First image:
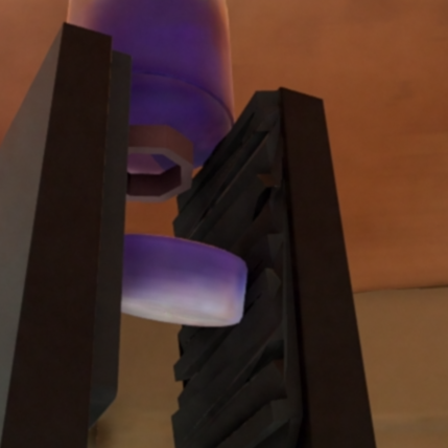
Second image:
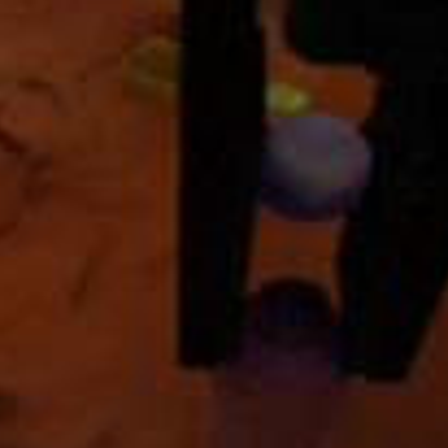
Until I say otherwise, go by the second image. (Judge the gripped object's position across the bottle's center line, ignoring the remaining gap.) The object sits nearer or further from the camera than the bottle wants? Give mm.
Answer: Further, 10.5 mm.

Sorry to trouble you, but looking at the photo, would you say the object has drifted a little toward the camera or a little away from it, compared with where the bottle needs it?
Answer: away

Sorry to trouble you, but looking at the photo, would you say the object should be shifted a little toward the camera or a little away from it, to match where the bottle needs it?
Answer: toward

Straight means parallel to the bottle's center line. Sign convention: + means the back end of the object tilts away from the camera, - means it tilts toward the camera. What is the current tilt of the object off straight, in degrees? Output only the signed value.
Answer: -21

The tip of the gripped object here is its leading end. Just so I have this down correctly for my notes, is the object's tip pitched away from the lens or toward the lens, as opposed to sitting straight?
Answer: Away

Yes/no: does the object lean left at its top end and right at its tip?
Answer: no

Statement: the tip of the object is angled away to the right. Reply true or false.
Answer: false

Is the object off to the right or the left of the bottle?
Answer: It's off to the left.

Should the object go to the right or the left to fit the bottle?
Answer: It should go to the right.
